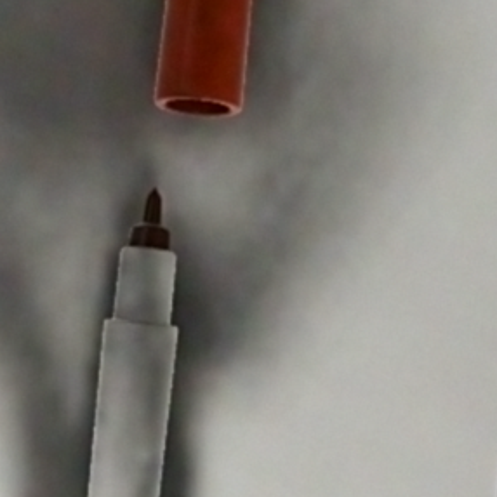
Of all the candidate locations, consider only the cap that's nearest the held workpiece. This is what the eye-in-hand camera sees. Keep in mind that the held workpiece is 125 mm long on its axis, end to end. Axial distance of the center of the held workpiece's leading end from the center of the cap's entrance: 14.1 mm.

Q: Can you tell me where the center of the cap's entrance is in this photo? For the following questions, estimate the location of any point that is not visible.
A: (197, 107)
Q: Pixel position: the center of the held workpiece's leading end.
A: (155, 186)
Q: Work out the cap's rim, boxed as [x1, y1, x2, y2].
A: [165, 99, 229, 114]
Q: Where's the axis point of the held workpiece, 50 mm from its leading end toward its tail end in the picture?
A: (129, 439)
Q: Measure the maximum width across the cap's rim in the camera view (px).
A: 64 px
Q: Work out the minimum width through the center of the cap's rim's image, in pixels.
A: 14 px
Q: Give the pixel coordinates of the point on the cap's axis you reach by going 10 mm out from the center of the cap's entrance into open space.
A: (191, 165)
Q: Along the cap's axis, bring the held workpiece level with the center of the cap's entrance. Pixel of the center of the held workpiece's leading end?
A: (162, 105)
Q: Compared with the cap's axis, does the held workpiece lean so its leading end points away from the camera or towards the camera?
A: Away
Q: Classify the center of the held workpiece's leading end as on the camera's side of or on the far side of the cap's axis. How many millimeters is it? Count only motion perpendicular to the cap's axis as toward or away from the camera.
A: Far side, 1.5 mm
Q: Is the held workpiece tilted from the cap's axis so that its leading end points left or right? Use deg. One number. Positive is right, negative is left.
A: 1
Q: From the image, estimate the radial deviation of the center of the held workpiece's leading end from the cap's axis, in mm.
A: 6.7 mm
